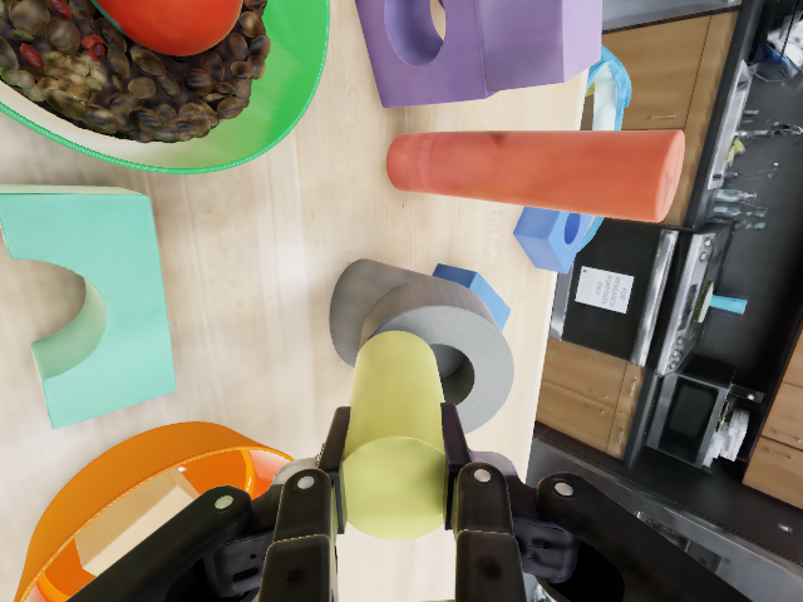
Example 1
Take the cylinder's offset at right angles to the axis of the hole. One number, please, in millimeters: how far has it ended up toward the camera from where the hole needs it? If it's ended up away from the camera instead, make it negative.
+12.2 mm
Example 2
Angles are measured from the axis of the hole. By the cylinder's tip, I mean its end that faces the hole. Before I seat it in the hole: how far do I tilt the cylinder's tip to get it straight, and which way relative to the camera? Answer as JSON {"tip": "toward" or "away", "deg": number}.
{"tip": "toward", "deg": 3}
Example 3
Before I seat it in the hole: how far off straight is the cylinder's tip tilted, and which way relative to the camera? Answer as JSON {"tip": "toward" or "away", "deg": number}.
{"tip": "away", "deg": 3}
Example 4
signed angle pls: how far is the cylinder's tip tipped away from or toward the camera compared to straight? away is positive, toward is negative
+3°
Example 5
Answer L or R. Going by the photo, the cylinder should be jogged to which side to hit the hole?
R
